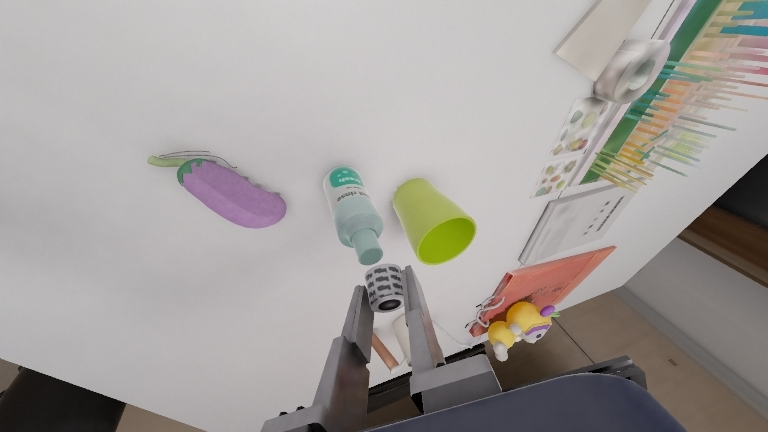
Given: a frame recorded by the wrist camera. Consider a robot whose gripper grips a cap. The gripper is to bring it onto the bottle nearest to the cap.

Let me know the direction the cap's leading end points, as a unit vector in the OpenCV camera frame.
[-0.19, -0.70, 0.69]
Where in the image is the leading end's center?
(383, 274)
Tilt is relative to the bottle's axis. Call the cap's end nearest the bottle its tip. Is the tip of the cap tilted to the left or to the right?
The tip is tilted to the right.
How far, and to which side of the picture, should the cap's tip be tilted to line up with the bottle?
8° to the left
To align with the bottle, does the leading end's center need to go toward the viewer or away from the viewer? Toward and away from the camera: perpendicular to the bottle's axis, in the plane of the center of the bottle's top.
Toward
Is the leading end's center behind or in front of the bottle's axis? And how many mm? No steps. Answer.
1.9 mm behind
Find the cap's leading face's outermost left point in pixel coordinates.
(364, 279)
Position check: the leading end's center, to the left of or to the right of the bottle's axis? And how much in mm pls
3.6 mm right
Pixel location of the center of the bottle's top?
(371, 256)
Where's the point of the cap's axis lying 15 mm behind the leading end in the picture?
(387, 293)
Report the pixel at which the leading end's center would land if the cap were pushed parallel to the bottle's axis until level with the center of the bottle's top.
(375, 256)
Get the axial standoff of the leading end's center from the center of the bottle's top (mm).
17.7
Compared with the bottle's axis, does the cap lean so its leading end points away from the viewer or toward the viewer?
Toward
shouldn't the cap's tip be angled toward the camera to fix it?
no
